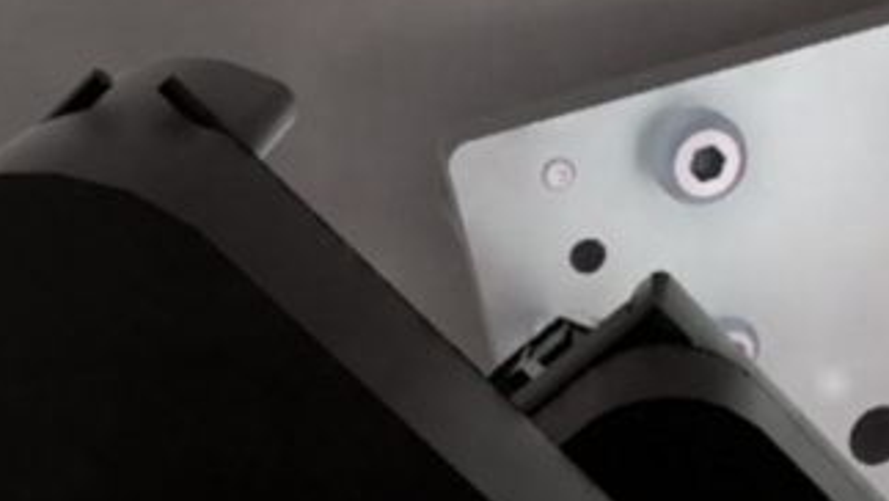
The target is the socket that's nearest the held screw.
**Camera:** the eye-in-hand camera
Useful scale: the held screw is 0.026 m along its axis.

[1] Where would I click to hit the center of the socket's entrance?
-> (588, 256)
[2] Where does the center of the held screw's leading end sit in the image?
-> (548, 325)
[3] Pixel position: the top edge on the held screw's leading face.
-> (547, 311)
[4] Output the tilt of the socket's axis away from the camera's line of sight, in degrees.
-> 27 degrees
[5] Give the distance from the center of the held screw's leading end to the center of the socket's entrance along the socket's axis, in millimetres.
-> 1 mm
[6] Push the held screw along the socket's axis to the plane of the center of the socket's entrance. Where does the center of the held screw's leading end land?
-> (545, 321)
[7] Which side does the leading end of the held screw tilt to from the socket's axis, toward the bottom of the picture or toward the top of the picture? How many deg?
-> Can't tell exactly from this view: somewhere between 11 degrees up and 40 degrees down. A closer look or another angle would help.
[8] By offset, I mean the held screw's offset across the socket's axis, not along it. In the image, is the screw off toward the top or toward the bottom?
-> Bottom
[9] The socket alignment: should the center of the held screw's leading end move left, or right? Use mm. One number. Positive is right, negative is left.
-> 6
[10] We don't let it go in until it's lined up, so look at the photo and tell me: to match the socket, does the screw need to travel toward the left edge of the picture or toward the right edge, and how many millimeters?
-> Toward the right edge, 6 mm
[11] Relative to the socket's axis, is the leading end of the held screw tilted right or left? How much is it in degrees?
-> Can't tell exactly from this view: somewhere between 19 degrees left and 32 degrees right. A closer look or another angle would help.
